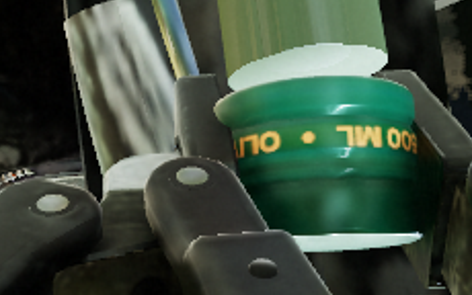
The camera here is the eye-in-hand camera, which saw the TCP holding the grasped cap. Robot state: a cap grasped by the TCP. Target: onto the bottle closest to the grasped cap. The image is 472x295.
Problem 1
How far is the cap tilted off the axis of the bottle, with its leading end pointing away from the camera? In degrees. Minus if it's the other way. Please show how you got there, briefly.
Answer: If it were straight, the cap would be seen about 75° from end-on
It's seen about 77° from end-on
Its rear end leans 77 - 75 = 2° farther from the camera, so its leading end points closer to the camera
Answer: -2
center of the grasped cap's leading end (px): x=310, y=98
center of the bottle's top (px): x=306, y=72
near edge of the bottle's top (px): x=303, y=47
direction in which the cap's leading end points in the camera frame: [-0.02, -0.98, 0.20]
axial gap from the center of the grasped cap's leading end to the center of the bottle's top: 4.4 mm
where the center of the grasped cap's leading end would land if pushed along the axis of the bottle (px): x=306, y=72
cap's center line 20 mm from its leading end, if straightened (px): x=329, y=222
